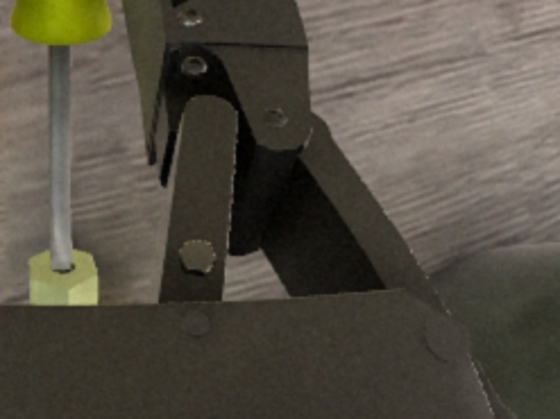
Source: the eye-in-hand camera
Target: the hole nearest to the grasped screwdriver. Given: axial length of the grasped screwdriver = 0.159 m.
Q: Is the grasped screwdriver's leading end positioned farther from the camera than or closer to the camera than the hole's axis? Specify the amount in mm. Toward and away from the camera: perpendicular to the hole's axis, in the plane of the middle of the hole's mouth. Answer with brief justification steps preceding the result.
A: Leading end at [61, 269], hole at [62, 266]
Gap along the axis ≈ 1.5 mm
Pushed straight in, it lands at [61, 273]
Its miss has a component of 6.5 px closer to the camera
Scale that way ≈ 2.07 px/mm
Offset = 6.5 / 2.07 = 3.1 mm
=> 3.1 mm closer
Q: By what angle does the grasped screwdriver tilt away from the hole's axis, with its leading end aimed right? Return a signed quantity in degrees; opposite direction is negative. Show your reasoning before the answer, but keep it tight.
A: Leading end at [61, 269]
50 mm back along its center line: [60, 110]
If it were straight, that would be at [61, 109]
The difference has a component of 1.0 px left
At about 3.97 px/mm, that's 1.0 / 3.97 = 0.3 mm
Its tail end leans asin(0.3 / 50) = 0° that way
=> 0
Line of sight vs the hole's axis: 53°
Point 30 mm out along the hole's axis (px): [62, 178]
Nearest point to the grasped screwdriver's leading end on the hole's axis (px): [62, 262]
